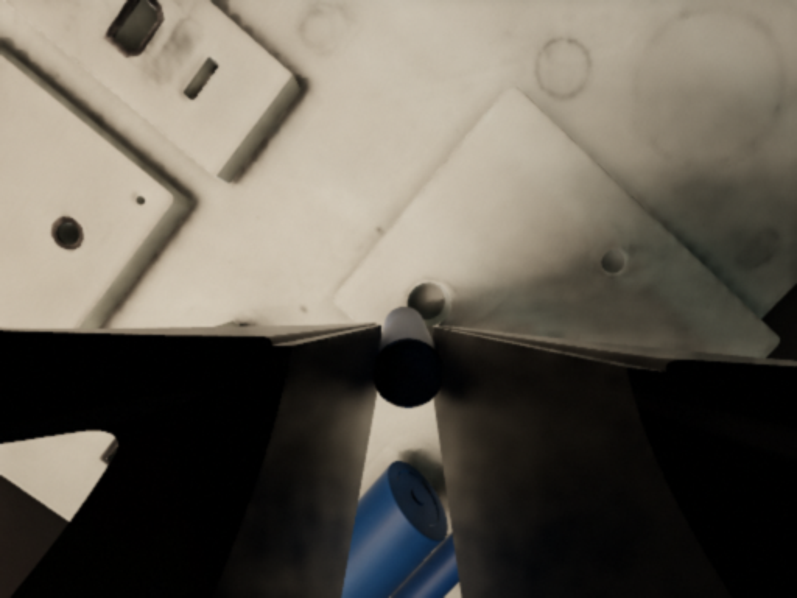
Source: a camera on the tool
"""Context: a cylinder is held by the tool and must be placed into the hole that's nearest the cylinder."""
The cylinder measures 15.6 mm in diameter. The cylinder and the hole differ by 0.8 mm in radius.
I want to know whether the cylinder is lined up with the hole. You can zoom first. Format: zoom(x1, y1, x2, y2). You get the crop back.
zoom(340, 220, 510, 390)
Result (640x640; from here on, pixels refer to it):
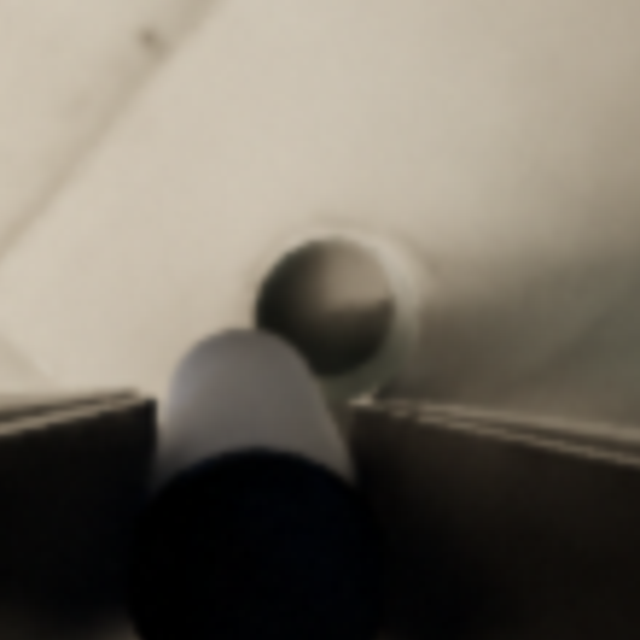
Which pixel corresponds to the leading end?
(241, 401)
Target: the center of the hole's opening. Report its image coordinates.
(335, 320)
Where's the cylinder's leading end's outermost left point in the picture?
(167, 401)
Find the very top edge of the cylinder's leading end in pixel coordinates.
(241, 327)
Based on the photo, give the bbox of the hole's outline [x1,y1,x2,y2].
[254, 238, 416, 400]
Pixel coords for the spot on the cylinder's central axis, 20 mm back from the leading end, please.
(246, 451)
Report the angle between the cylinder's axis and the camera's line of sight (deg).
12
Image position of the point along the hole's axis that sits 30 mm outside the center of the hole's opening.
(383, 368)
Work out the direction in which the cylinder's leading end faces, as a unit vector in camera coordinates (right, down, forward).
[0.00, -0.11, 0.99]
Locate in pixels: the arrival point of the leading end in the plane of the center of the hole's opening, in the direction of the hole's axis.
(241, 399)
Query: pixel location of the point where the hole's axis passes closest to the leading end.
(337, 321)
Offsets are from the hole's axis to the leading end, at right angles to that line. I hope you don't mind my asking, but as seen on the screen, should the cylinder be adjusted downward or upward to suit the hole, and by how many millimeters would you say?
Upward, 8.4 mm
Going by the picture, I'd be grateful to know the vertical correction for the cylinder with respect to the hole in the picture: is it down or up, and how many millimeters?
Up, 8.4 mm
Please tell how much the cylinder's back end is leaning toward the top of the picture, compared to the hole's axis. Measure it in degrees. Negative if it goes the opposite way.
-1
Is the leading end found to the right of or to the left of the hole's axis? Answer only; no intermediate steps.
Left
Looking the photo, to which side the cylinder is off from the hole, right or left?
Left
